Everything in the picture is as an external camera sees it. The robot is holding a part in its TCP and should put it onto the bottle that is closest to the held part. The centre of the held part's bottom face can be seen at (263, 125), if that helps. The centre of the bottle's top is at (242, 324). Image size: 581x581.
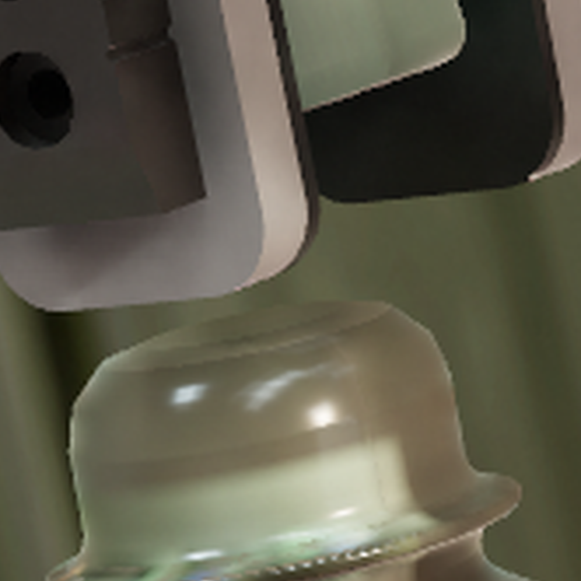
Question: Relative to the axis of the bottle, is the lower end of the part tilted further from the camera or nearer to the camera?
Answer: Nearer
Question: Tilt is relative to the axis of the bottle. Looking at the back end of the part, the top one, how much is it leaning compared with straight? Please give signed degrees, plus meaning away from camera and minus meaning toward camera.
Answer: +4.9°
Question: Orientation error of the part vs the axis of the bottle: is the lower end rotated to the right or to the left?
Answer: Right
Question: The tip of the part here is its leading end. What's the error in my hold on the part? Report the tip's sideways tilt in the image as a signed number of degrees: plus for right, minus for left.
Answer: 7.3°
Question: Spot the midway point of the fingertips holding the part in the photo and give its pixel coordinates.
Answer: (294, 135)
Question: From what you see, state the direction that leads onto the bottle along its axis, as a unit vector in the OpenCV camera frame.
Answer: [0.21, 0.98, 0.07]
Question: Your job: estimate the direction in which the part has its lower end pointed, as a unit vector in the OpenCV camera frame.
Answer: [0.33, 0.94, -0.02]
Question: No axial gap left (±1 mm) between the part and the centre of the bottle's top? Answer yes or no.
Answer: No
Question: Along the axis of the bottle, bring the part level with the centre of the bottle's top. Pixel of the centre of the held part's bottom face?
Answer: (302, 311)
